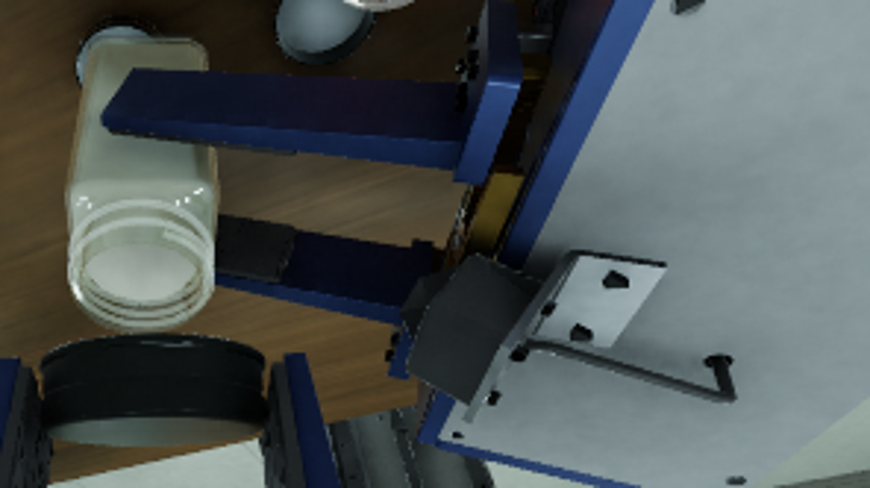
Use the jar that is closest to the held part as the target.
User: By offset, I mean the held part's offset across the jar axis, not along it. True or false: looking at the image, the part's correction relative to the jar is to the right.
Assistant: False
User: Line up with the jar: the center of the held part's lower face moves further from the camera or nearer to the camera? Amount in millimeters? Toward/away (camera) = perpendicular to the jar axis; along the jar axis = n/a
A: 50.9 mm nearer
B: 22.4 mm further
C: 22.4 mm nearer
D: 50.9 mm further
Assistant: B
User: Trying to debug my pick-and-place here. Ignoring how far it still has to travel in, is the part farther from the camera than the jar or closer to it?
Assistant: Closer
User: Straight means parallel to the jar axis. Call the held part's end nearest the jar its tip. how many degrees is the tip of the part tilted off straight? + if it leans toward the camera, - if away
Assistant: +23.0°
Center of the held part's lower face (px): (152, 363)
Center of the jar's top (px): (140, 291)
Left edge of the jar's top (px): (69, 290)
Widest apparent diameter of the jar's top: 141 px
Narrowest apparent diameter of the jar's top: 97 px
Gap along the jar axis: 39.4 mm
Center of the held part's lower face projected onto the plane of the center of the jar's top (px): (153, 224)
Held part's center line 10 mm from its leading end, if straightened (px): (151, 410)
